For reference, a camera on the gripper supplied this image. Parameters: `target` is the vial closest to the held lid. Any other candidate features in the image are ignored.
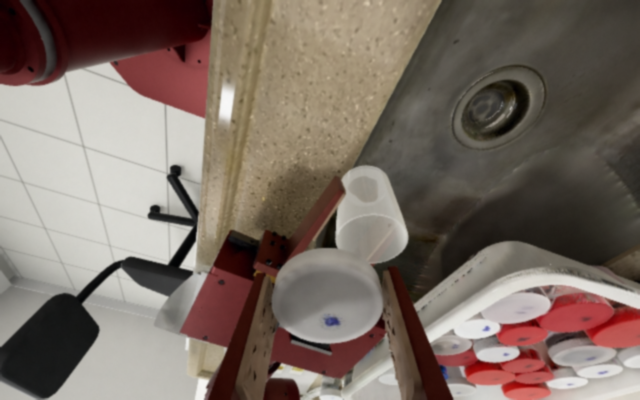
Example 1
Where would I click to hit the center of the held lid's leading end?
[327, 290]
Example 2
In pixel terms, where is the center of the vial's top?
[371, 241]
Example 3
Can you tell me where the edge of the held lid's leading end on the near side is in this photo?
[322, 247]
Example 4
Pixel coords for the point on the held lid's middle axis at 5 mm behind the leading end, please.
[327, 299]
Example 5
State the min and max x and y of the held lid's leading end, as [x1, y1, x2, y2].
[275, 247, 380, 325]
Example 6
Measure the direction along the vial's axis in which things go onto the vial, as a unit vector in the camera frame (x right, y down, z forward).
[0.07, -0.61, 0.79]
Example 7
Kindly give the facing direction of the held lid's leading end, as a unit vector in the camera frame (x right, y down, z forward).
[0.02, -0.43, 0.90]
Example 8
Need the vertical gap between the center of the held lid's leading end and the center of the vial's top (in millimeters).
38 mm
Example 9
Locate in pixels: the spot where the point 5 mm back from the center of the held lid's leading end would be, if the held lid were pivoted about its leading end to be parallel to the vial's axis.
[326, 301]
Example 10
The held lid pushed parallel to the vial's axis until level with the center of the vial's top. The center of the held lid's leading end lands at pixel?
[330, 226]
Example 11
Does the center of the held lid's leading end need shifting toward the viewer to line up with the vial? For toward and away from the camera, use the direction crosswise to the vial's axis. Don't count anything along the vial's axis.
no
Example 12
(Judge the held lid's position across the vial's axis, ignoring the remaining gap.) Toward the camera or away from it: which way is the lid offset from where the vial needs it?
Toward
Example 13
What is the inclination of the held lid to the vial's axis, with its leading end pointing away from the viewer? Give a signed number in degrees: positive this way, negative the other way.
12
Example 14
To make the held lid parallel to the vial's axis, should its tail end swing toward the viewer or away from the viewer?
away
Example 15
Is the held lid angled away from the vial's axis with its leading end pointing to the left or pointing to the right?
left
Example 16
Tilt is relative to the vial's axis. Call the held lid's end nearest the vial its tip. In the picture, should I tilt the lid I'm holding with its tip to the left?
No
